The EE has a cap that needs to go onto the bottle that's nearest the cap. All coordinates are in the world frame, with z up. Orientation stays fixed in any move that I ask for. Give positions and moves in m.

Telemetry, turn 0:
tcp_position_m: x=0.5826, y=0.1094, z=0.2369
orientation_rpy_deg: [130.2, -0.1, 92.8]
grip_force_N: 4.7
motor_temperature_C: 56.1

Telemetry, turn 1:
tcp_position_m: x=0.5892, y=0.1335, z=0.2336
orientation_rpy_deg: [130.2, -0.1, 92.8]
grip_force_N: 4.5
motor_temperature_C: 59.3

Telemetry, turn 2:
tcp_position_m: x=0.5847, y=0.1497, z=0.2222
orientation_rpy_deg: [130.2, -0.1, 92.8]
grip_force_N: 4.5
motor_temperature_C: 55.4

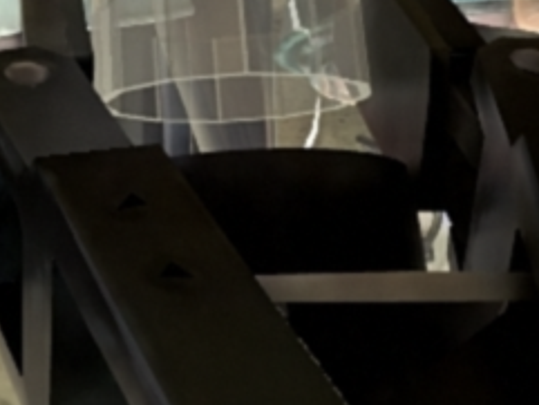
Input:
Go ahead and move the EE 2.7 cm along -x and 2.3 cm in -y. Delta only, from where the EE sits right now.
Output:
x=-0.0270, y=-0.0230, z=0.0000
